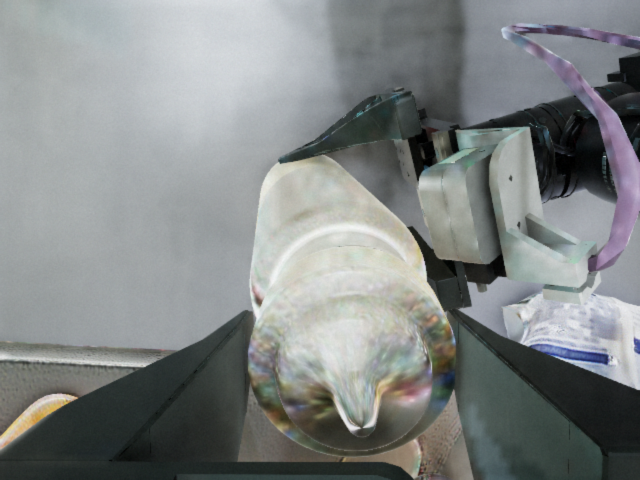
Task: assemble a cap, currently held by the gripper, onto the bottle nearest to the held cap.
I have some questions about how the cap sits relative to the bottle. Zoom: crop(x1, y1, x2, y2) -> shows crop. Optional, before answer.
crop(140, 180, 440, 480)
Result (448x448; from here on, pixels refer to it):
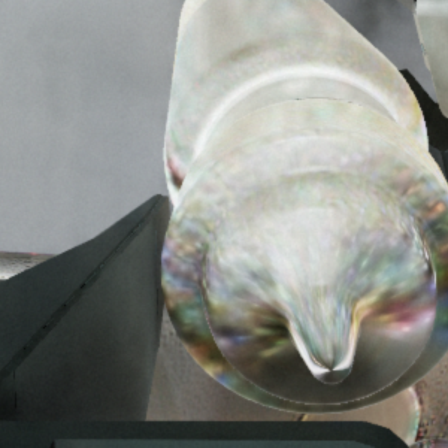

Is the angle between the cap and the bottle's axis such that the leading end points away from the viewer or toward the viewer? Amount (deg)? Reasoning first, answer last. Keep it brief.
If it were straight, the cap would be seen about 29° from end-on
It's seen about 26° from end-on
Its tail end leans 29 - 26 = 3° toward the viewer, so its leading end points away from the viewer
So: away, 3°

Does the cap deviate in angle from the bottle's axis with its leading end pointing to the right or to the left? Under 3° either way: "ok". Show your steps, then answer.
Leading end at [313, 231]
30 mm back along its center line: [318, 309]
If it were straight, that would be at [341, 313]
The difference has a component of 20.1 px to the left
At about 5.84 px/mm, that's 20.1 / 5.84 = 3.4 mm
Its tail end leans asin(3.4 / 30) = 7° that way, so its leading end points to the right
So: right

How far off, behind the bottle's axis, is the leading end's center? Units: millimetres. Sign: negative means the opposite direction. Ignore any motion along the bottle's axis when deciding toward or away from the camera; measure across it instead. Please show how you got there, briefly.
Leading end at [313, 231], bottle at [313, 202]
Gap along the axis ≈ 14.2 mm
Pushed straight on, it lands at [303, 203]
Its miss has a component of 3.2 px toward the viewer
Scale that way ≈ 3.93 px/mm
Offset = 3.2 / 3.93 = 0.8 mm
So: -0.8
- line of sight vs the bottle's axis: 27°
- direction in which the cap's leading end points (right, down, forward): [0.03, -0.25, 0.97]
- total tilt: 8°
